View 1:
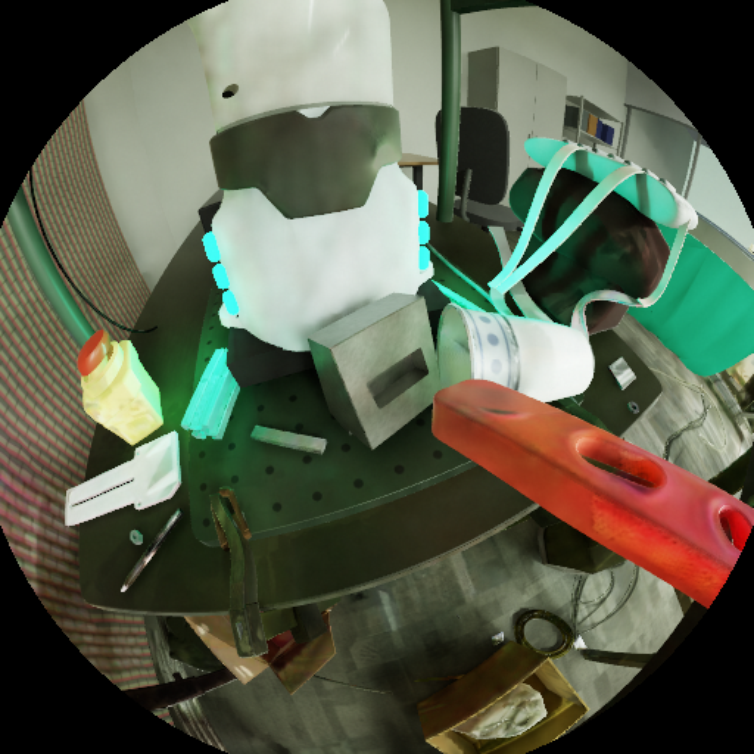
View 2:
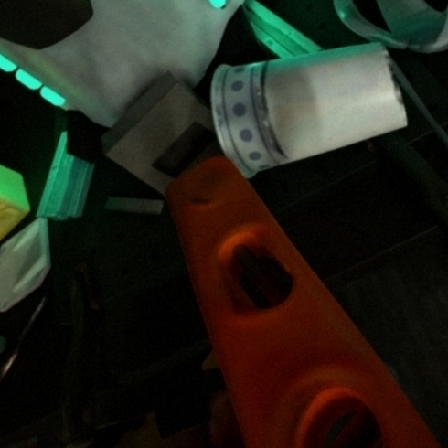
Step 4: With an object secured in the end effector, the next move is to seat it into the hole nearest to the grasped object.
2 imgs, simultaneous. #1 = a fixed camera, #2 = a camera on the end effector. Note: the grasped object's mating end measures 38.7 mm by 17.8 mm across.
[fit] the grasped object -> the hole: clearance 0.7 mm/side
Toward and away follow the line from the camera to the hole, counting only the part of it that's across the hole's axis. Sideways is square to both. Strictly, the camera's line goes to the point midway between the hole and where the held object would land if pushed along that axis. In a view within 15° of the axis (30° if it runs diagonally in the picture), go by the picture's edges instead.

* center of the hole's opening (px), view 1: (400, 377)
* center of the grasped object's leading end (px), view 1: (451, 400)
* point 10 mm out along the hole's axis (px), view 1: (413, 384)
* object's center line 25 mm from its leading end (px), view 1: (497, 424)
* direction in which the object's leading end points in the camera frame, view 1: [-0.58, -0.33, 0.75]
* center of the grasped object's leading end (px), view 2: (200, 177)
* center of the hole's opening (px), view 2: (184, 150)
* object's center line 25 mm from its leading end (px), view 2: (214, 204)
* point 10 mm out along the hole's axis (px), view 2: (189, 157)
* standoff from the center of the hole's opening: 34.9 mm
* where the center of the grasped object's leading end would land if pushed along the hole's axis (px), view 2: (185, 149)
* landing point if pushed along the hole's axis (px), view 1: (401, 376)

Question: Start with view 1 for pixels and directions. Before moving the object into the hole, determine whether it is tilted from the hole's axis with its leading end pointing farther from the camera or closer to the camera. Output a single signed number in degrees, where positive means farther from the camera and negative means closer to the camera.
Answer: 0

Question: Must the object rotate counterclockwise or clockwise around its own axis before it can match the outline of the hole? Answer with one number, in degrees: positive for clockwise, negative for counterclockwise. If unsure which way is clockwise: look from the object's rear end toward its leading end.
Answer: -19

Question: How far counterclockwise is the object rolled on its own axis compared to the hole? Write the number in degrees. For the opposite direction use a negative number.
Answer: -19

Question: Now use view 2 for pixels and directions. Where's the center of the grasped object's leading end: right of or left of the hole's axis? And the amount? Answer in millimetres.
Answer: 0.3 mm right

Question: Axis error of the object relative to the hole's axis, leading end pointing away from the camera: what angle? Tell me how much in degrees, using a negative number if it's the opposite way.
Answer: -1
